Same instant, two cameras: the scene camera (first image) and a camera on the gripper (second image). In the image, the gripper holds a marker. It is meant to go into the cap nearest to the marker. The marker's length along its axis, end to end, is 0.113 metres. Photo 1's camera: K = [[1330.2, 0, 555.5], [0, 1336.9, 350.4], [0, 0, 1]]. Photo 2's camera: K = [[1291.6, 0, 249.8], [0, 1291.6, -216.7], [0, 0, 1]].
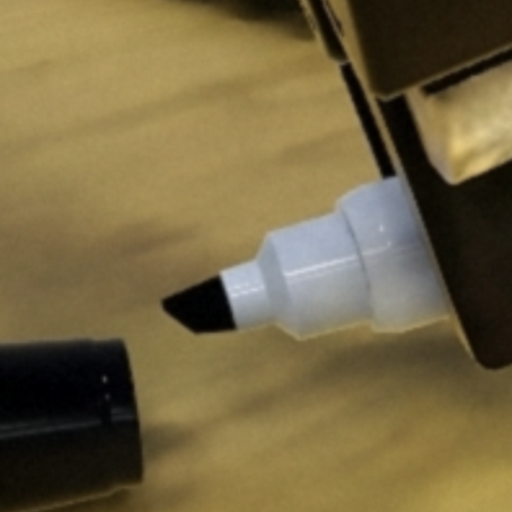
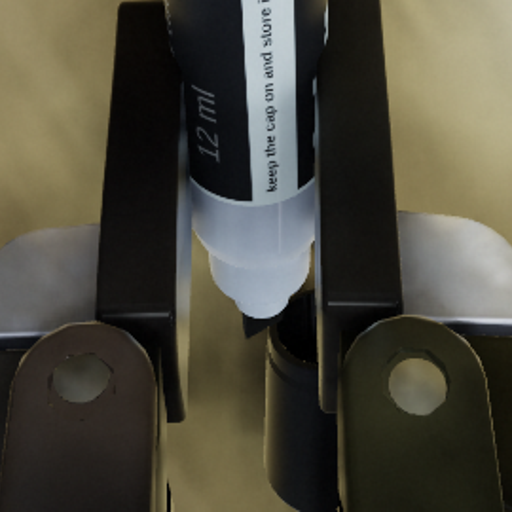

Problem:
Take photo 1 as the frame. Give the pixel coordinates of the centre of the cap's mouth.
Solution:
x=133, y=410
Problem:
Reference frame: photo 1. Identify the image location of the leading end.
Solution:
x=164, y=314
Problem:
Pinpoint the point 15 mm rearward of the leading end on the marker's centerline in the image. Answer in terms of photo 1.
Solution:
x=302, y=275
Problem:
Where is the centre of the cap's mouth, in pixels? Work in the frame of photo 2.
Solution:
x=326, y=326
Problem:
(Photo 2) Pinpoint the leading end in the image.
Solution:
x=256, y=331
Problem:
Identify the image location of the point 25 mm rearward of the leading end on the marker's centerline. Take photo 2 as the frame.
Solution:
x=248, y=193
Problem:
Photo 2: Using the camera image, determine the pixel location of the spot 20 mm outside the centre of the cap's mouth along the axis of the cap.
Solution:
x=321, y=199
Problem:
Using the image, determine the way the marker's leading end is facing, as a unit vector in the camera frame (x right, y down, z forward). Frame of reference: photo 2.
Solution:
[0.04, 0.86, 0.51]
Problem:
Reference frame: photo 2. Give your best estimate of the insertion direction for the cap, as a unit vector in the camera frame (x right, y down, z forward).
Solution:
[0.05, 0.94, 0.34]
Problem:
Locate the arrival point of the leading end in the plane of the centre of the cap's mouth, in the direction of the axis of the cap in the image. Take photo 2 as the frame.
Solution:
x=258, y=361
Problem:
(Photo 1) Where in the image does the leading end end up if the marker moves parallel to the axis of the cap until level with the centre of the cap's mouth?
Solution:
x=117, y=320
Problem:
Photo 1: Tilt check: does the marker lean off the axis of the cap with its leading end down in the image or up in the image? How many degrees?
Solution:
9° down
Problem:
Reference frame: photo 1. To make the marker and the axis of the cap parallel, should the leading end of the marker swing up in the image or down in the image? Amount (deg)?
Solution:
9° up
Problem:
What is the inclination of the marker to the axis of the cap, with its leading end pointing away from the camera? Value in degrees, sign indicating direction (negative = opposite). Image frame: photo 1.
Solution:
+7
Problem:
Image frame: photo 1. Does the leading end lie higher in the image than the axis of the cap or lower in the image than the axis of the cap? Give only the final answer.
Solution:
higher
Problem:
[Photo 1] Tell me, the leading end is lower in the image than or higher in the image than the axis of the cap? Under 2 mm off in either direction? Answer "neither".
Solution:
higher
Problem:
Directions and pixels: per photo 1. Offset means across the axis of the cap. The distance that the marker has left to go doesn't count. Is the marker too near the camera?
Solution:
No
